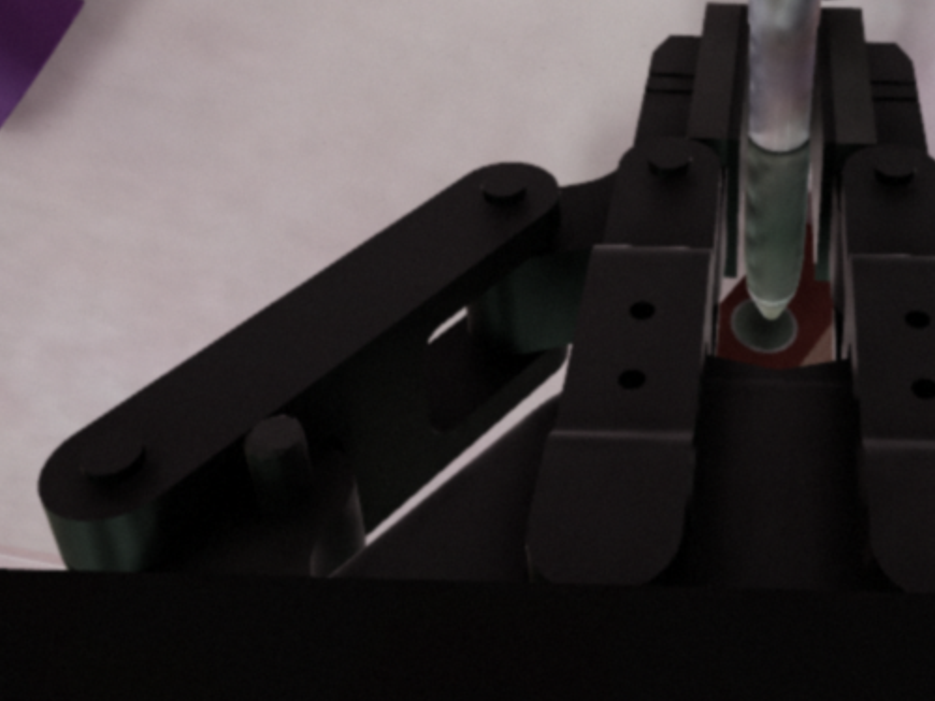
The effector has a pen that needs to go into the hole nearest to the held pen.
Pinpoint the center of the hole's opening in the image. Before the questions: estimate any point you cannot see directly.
(764, 324)
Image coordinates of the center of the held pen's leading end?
(770, 312)
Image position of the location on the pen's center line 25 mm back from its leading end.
(774, 233)
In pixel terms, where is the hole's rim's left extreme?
(735, 315)
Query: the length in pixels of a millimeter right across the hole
5.4
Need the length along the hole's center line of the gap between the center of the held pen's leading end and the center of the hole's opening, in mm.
4.3
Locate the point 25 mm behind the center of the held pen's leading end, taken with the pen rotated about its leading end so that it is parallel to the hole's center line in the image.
(797, 222)
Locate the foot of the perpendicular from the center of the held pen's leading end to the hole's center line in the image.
(768, 310)
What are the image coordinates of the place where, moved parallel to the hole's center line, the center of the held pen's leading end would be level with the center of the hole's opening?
(766, 327)
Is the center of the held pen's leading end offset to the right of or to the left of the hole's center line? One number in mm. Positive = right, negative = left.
+0.6
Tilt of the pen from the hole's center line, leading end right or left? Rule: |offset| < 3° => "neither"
Right
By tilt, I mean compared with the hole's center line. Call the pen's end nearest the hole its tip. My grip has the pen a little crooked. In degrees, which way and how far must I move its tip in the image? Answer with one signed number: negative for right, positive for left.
8°
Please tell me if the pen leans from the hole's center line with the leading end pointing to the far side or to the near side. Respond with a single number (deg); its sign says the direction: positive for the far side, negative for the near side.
+9
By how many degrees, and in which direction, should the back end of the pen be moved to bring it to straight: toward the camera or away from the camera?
9°, away from the camera
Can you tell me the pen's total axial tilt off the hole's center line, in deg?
11
